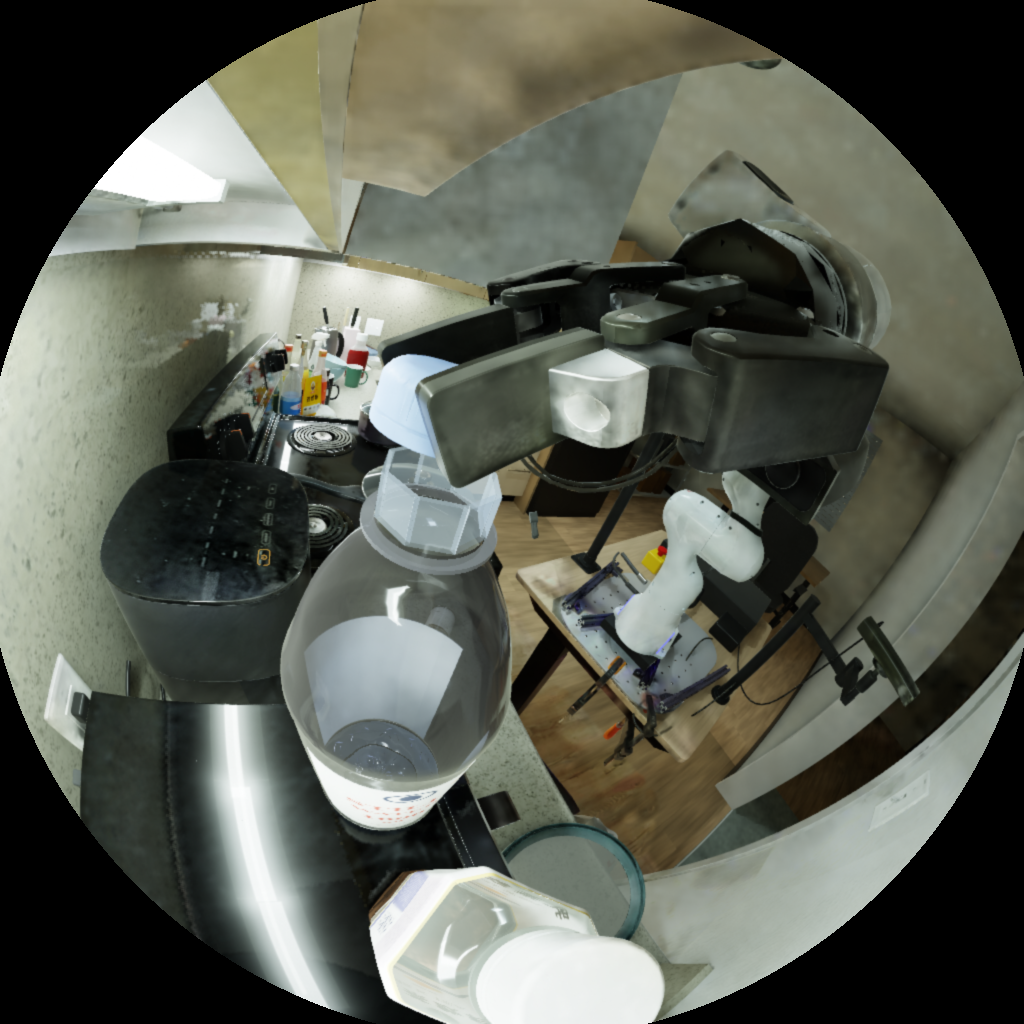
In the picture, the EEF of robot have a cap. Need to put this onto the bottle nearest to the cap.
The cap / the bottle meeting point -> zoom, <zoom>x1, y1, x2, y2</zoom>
<zoom>330, 360, 560, 590</zoom>
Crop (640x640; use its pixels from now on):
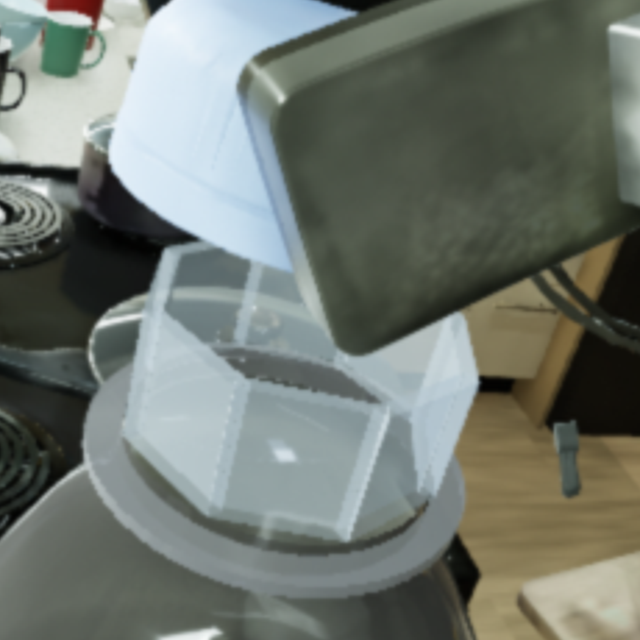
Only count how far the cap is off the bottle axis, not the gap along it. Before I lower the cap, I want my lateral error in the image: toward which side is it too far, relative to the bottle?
The left.
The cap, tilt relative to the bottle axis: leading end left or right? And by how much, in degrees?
4° left
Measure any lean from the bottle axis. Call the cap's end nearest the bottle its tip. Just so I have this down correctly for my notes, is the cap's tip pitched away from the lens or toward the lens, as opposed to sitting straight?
Toward
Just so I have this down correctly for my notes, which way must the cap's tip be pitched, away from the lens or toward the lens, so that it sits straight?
Away
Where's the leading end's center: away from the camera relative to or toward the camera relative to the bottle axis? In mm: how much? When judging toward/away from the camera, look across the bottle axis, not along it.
13.2 mm away
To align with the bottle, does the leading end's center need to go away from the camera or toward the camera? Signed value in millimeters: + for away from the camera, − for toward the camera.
-13.2
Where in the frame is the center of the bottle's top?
(314, 311)
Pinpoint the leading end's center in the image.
(290, 197)
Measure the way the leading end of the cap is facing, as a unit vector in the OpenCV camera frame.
[-0.39, 0.80, 0.45]
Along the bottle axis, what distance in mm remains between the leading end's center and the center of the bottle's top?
3.3 mm
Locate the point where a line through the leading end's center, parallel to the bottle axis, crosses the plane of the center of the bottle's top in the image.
(281, 231)
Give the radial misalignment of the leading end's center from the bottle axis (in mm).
13.9
